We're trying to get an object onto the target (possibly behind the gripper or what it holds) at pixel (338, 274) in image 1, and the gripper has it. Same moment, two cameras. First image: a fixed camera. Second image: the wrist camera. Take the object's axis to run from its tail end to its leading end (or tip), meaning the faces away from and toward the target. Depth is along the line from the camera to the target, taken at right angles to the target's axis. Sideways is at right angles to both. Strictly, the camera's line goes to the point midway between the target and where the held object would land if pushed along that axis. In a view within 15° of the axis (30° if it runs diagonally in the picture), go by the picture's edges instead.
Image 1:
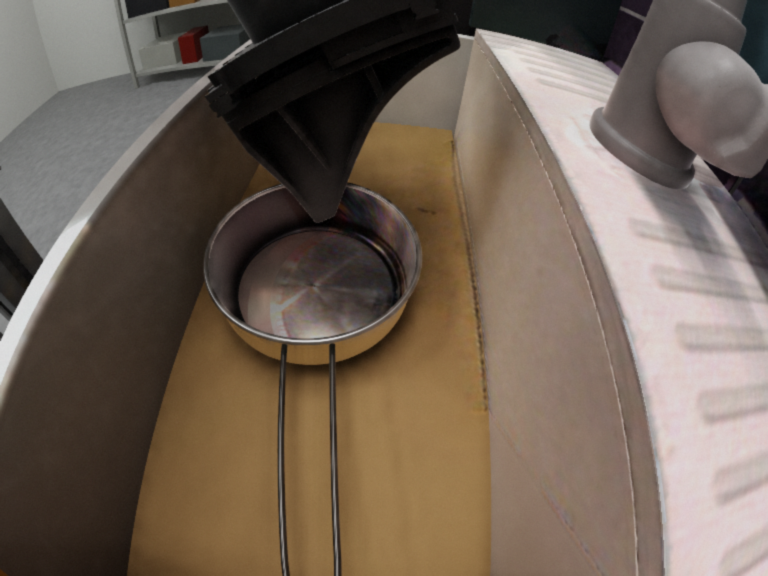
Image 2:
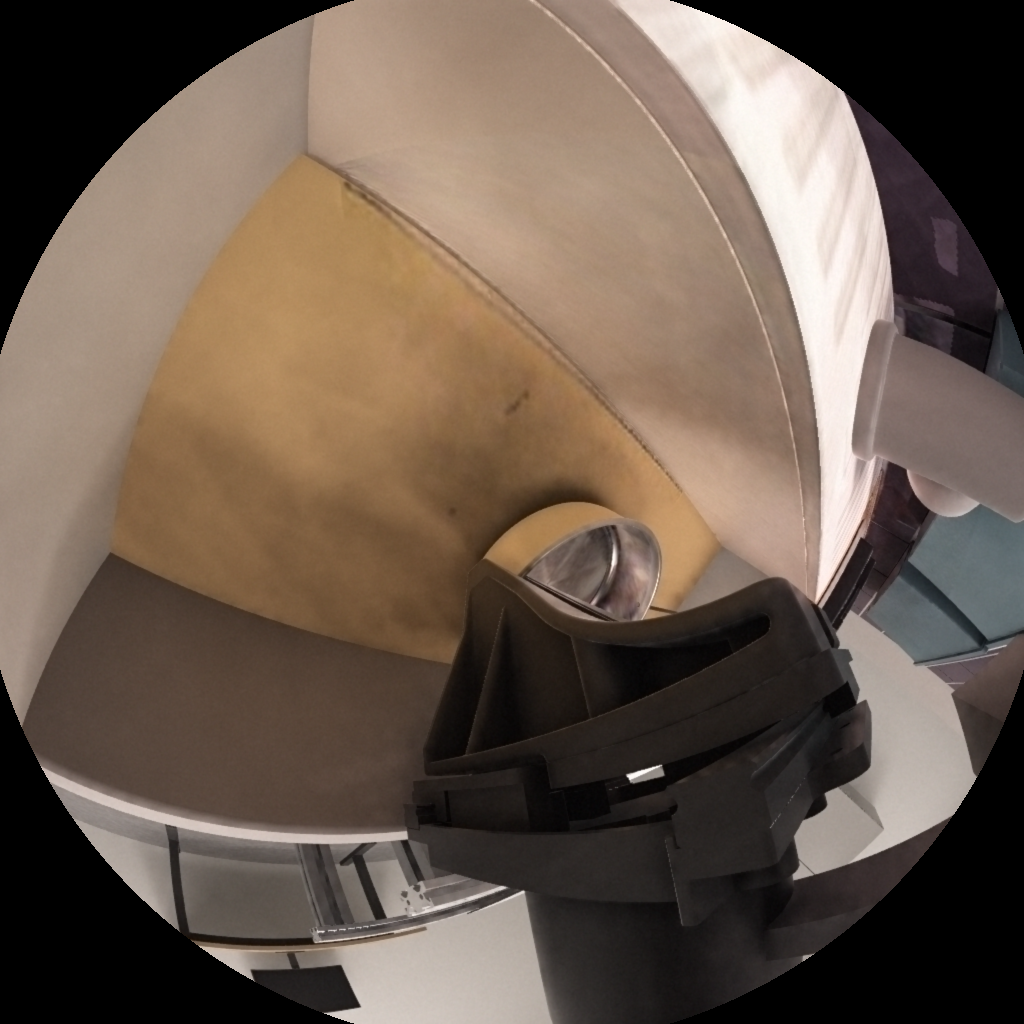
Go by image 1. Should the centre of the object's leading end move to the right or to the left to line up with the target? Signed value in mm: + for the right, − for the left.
+12.7

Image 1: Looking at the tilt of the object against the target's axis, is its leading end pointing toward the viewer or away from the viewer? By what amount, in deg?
0°

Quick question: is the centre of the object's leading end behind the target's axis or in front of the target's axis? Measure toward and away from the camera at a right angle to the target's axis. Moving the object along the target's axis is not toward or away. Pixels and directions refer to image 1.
In front

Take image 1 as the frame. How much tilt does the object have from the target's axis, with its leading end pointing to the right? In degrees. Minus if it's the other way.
-2

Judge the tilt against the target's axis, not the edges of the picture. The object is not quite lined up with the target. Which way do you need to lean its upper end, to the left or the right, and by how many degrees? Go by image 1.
To the left, 2°
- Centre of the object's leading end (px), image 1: (314, 286)
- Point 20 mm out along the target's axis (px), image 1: (337, 249)
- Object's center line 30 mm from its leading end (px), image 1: (311, 246)
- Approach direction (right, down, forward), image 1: [-0.07, 0.60, 0.80]
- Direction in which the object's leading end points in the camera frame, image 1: [-0.10, 0.60, 0.79]
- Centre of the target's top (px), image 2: (542, 557)
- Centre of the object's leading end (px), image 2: (546, 583)
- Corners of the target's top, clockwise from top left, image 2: (301, 151), (723, 544), (616, 683), (109, 555)
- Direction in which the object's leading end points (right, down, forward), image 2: [-0.47, -0.40, 0.79]
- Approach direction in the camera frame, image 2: [-0.46, -0.43, 0.78]
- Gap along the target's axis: 2.4 mm
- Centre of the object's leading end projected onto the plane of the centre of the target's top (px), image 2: (544, 580)
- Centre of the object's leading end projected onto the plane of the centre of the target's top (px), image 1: (315, 289)

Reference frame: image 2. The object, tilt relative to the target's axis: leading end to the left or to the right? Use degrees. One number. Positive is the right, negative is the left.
-1
